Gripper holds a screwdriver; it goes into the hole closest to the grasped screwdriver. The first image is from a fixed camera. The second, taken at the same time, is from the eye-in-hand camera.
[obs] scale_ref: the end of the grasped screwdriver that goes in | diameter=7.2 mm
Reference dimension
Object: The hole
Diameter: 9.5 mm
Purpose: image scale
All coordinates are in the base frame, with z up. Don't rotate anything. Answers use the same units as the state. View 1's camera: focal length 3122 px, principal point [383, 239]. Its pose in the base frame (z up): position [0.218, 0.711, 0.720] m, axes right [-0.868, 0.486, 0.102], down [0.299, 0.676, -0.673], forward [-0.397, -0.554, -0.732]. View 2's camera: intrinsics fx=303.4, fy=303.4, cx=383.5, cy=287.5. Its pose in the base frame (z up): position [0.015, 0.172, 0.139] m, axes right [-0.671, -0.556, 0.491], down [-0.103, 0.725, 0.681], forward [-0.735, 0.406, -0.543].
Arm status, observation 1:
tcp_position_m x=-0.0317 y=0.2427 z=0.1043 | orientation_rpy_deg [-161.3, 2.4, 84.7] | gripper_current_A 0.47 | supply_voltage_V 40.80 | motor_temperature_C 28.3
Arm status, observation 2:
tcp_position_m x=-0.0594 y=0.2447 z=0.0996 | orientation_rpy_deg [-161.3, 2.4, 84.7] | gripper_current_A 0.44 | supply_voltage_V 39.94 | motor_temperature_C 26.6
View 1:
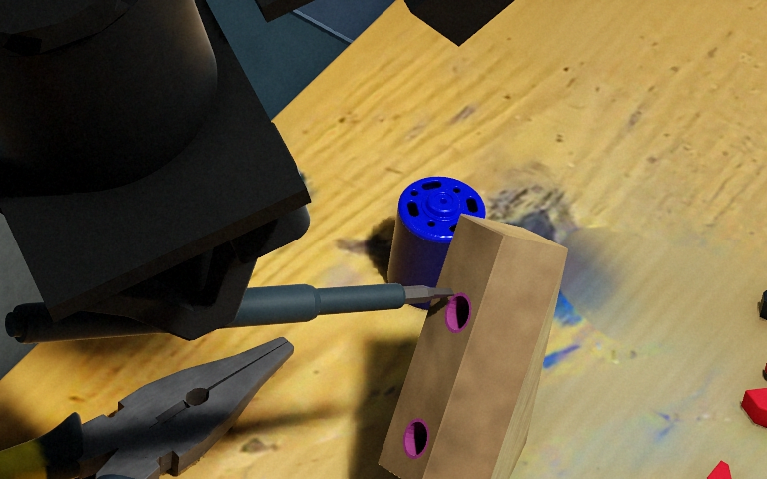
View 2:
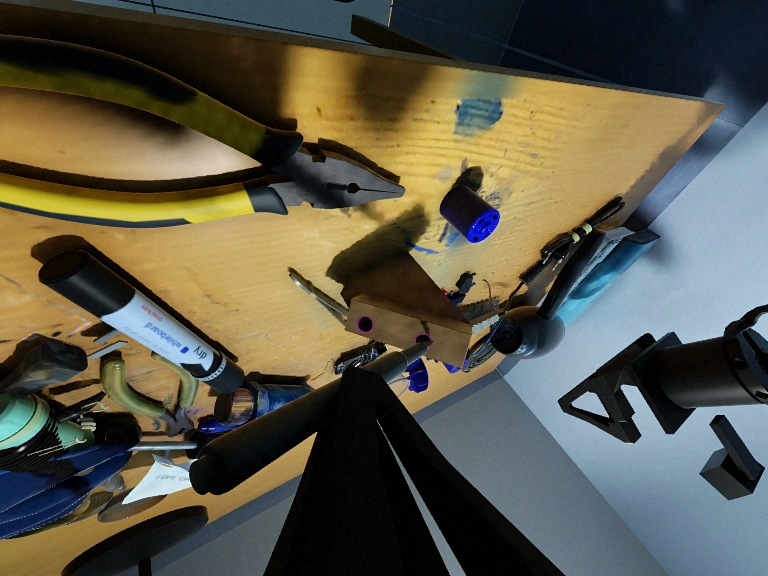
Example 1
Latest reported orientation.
[-161.3, 2.4, 84.7]
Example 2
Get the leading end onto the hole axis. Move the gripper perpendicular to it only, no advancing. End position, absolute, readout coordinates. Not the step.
x=-0.0571 y=0.2491 z=0.0969
